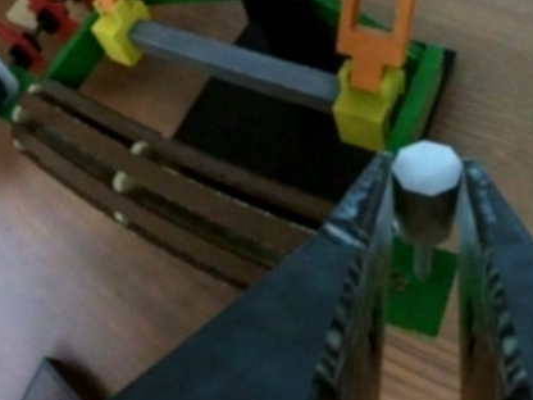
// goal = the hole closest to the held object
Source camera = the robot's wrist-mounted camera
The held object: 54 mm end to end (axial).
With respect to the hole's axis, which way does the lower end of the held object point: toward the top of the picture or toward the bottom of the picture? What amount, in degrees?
14 degrees down
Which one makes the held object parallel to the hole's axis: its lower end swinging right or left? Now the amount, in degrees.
1 degree right
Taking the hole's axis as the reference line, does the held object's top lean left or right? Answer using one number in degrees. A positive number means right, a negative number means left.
1
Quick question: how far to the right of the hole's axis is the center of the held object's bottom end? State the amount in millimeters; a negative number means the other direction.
7
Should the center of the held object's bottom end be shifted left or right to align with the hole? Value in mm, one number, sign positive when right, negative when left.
-7
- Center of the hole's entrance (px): [398, 280]
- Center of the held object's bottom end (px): [421, 278]
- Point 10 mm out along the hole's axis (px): [397, 274]
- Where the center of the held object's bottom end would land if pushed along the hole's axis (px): [421, 280]
